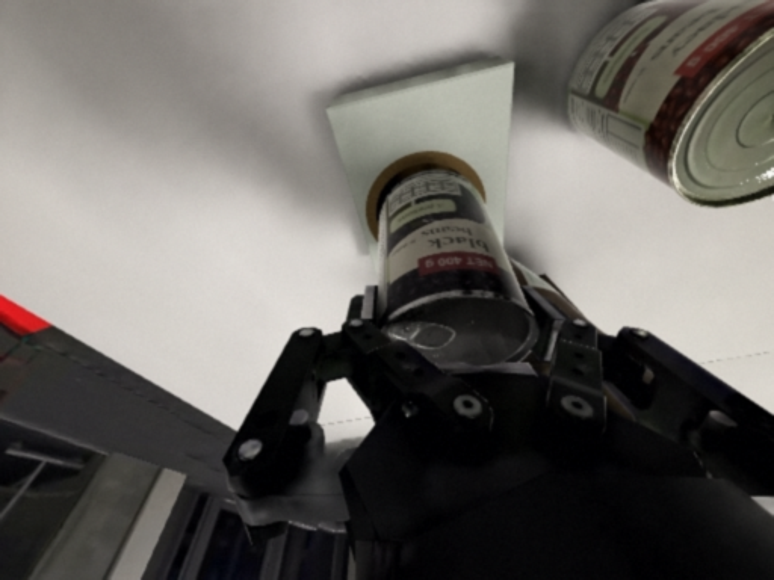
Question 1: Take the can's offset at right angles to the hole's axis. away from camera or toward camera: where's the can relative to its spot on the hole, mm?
toward camera, 4 mm
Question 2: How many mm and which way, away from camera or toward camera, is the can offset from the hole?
4 mm toward the camera.
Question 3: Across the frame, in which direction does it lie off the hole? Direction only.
right
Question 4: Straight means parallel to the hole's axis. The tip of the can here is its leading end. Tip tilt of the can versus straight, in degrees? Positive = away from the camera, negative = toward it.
-5°
